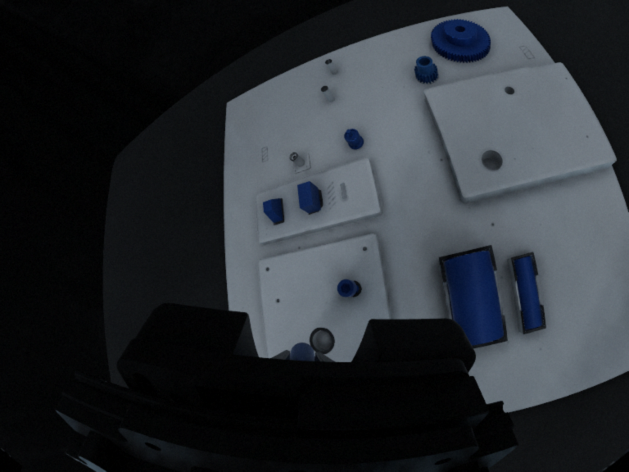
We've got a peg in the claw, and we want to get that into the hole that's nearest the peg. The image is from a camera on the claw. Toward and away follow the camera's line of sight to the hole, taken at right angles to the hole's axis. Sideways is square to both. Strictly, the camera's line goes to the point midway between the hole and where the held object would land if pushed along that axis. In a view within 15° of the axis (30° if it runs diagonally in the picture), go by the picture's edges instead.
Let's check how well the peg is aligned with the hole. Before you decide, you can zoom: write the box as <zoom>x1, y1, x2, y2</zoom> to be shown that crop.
<zoom>270, 290, 370, 390</zoom>
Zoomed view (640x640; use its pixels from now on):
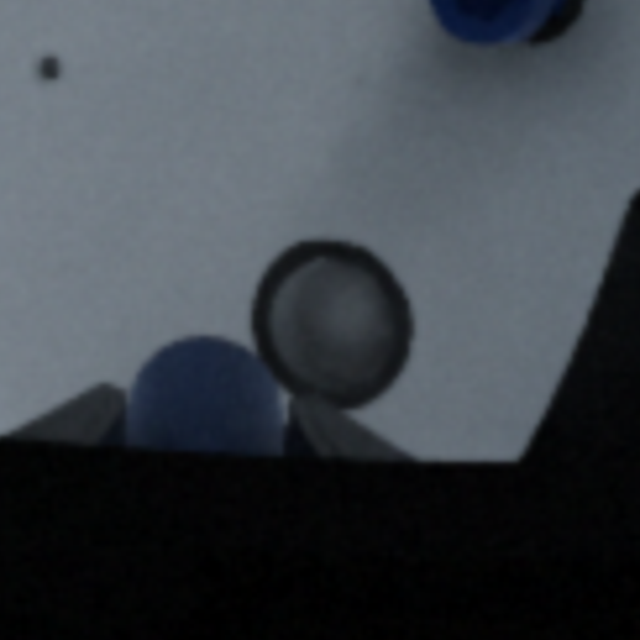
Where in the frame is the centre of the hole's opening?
(331, 325)
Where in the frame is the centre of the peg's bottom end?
(205, 406)
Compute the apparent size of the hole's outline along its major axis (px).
135 px
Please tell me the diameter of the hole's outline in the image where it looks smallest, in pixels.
124 px
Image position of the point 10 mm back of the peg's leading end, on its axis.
(204, 435)
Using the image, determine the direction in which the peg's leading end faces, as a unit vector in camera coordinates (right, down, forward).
[-0.04, 0.11, 0.99]
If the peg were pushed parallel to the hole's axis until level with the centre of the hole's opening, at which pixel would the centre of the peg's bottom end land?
(353, 351)
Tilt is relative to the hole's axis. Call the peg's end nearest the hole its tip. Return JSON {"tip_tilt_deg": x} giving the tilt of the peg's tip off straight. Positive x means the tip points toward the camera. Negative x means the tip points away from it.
{"tip_tilt_deg": -24}
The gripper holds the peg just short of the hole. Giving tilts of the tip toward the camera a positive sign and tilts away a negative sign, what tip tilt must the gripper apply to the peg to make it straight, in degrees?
+24°
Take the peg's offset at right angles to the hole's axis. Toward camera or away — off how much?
1.7 mm toward the camera.
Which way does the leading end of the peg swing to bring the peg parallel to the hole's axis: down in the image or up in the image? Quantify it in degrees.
Down, 16 degrees
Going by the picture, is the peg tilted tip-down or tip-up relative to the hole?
tip-up
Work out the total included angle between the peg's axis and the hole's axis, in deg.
28 degrees
